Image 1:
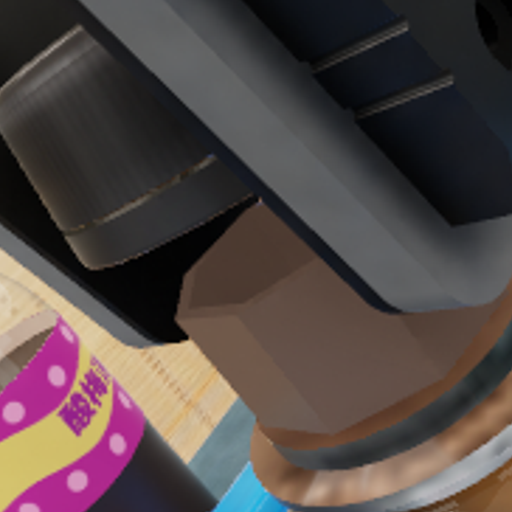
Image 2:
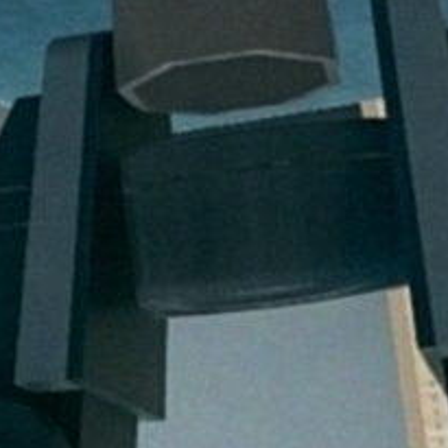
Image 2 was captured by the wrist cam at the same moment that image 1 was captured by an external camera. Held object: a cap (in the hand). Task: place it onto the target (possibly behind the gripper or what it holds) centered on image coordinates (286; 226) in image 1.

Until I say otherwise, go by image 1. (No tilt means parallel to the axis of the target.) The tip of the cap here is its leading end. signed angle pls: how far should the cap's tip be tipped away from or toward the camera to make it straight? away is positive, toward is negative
+4°

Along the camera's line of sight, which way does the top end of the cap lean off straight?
Away from the camera
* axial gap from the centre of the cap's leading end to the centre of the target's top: 6.2 mm
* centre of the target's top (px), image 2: (232,86)
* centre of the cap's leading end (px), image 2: (262,140)

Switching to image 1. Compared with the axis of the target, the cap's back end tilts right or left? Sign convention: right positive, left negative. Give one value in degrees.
+6

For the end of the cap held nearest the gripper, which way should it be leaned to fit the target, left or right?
left

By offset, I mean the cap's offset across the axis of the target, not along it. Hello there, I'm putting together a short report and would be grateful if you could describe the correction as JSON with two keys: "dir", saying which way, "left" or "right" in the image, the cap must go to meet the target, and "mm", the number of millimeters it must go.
{"dir": "right", "mm": 1.0}

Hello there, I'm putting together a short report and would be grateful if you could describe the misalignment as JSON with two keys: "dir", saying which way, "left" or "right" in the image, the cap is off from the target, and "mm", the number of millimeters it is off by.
{"dir": "left", "mm": 1.0}
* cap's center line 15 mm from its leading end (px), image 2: (281,286)
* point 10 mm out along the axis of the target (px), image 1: (216,134)

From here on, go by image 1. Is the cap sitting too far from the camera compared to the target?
Yes

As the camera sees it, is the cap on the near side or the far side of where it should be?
the far side
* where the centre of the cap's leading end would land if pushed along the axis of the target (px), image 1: (272,227)
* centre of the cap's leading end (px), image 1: (230,172)
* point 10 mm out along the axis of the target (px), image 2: (241,178)
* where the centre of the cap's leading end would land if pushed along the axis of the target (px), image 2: (255,84)
